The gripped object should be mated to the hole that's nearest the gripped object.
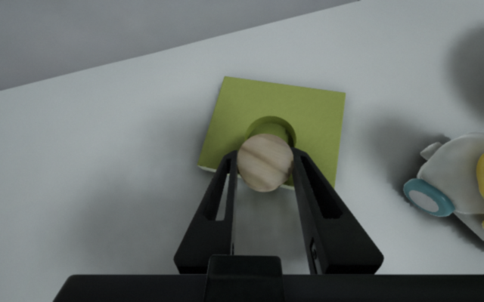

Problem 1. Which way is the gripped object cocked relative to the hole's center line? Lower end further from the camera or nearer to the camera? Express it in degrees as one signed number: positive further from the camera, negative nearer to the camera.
2
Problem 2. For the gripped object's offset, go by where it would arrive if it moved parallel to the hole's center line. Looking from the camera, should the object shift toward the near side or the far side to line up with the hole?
Far side
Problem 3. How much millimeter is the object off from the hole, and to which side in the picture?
4 mm to the left
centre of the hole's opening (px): (270, 139)
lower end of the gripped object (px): (263, 167)
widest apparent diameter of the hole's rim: 52 px
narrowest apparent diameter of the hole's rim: 48 px
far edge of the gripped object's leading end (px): (263, 144)
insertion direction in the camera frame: [0.11, 0.29, 0.95]
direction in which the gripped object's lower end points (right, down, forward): [0.05, 0.27, 0.96]
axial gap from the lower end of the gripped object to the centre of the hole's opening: 0.007 m
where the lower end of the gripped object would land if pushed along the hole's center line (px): (263, 169)
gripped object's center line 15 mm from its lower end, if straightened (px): (262, 161)
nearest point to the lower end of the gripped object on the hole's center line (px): (270, 135)
